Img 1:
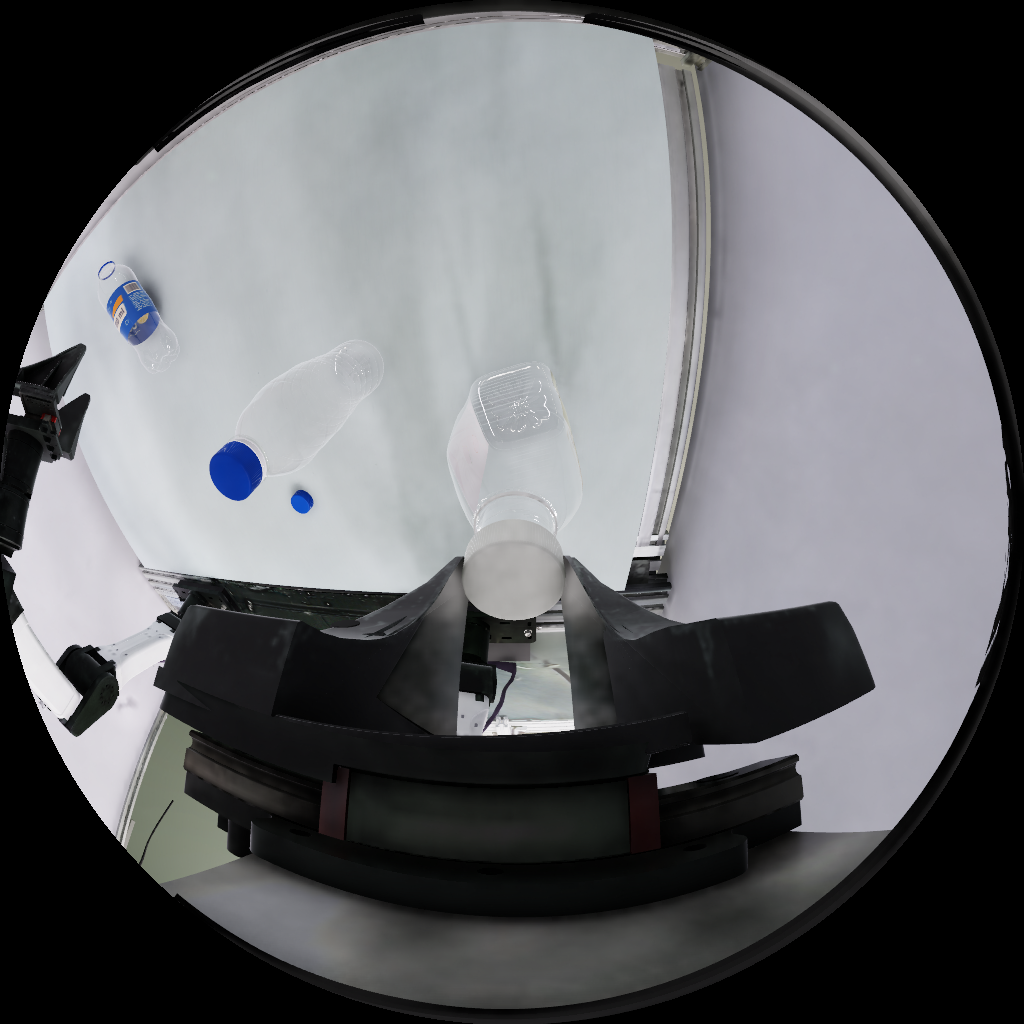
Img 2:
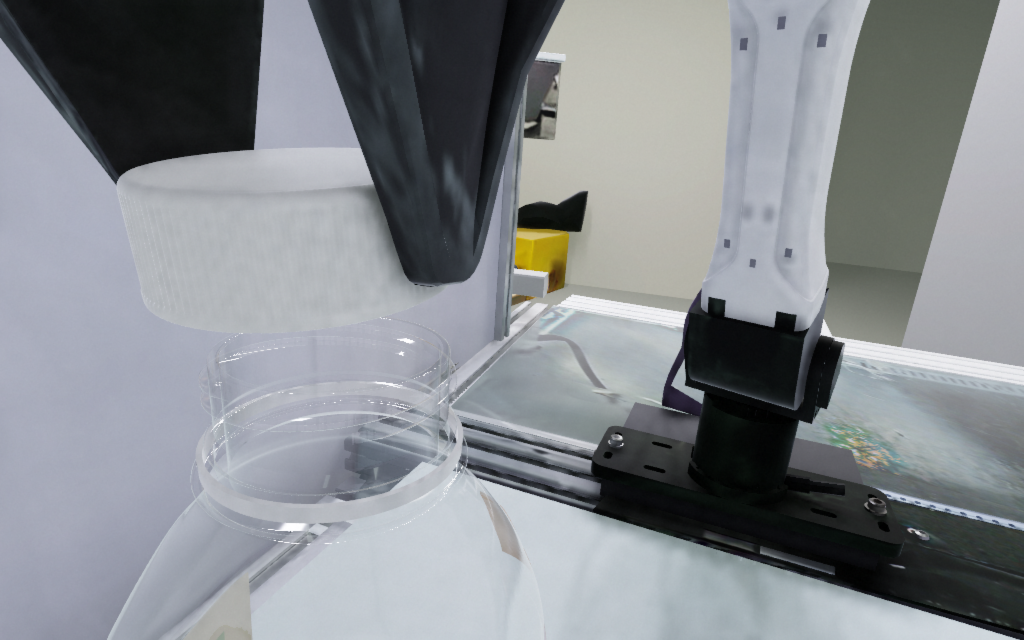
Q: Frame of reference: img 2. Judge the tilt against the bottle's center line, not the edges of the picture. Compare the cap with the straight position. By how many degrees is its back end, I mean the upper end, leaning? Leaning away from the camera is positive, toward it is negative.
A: -5°
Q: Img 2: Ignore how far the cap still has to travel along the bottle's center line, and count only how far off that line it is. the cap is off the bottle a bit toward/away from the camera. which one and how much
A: toward, 4 mm
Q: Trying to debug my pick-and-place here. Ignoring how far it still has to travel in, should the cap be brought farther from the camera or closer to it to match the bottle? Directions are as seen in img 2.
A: Farther
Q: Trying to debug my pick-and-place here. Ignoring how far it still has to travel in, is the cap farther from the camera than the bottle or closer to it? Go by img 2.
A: Closer
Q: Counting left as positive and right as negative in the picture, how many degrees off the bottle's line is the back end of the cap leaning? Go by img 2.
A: 5°
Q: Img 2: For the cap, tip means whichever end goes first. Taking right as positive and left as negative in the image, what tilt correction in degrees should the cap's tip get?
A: -5°
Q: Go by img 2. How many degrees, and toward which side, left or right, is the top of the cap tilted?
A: 5 degrees, left
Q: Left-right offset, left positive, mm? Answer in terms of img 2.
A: 3 mm
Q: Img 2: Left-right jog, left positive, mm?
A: -3 mm
